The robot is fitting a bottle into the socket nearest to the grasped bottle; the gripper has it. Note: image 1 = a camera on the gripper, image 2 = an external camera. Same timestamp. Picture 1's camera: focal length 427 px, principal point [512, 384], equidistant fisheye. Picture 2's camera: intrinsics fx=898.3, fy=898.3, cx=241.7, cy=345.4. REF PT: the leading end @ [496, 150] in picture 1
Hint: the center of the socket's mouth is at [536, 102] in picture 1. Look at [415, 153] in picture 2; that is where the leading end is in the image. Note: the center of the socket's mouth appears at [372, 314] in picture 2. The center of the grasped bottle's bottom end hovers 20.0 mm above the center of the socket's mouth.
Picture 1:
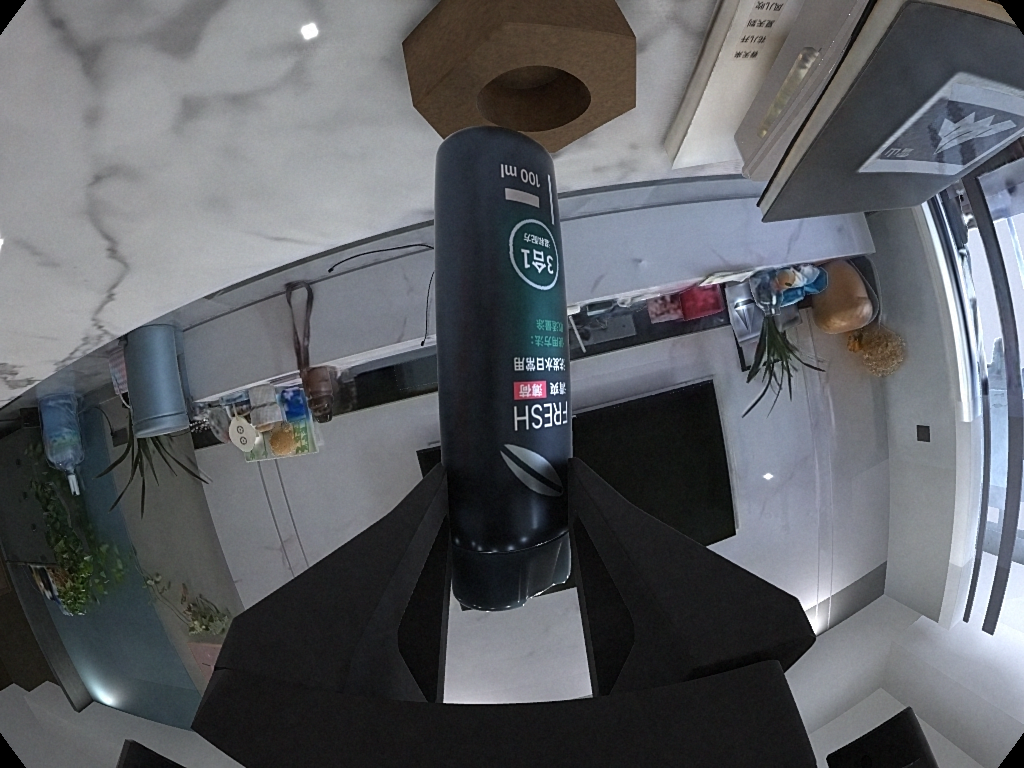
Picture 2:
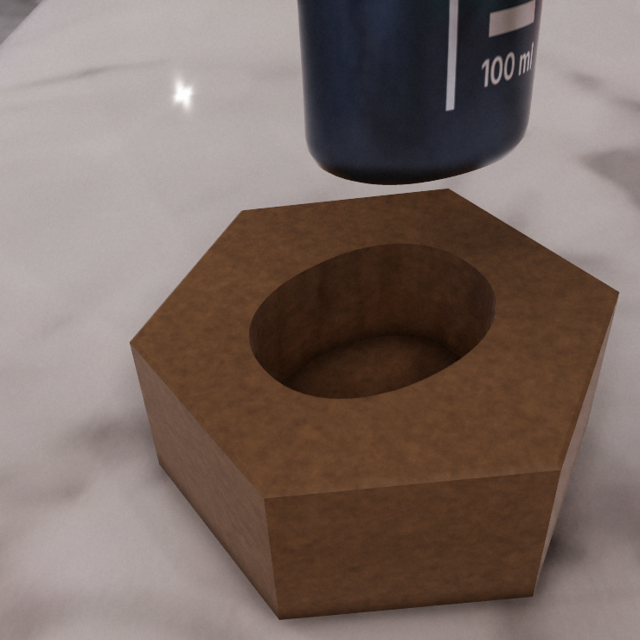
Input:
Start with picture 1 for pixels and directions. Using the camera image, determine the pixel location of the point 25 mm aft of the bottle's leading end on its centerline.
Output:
[499, 223]

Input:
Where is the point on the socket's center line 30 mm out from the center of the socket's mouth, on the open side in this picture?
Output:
[560, 174]

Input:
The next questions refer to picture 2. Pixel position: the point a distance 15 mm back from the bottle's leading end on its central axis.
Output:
[420, 61]

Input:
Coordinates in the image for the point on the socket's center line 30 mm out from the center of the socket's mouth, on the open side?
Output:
[372, 156]

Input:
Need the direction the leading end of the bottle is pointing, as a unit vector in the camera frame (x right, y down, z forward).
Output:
[0.05, 0.84, 0.53]

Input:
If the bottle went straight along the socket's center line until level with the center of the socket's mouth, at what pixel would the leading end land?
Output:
[411, 251]

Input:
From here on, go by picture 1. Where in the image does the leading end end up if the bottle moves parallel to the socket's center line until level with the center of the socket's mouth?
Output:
[482, 102]

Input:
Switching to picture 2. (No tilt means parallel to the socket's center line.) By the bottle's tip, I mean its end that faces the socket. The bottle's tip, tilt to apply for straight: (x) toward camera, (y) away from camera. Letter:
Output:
y

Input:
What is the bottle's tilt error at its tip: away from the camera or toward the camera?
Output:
The tip is off by 11° toward the camera.

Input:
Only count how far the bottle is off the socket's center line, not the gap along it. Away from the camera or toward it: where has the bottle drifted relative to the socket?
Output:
Away from it

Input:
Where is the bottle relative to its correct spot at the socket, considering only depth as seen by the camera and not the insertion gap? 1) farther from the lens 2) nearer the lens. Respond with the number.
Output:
1

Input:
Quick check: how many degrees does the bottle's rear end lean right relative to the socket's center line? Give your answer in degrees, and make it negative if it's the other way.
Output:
1

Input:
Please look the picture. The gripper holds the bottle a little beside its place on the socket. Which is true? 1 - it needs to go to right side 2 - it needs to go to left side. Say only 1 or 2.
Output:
2

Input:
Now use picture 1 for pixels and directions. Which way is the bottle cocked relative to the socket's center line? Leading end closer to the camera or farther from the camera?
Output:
Farther

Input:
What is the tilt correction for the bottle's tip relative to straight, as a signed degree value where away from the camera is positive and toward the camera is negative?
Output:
-2°
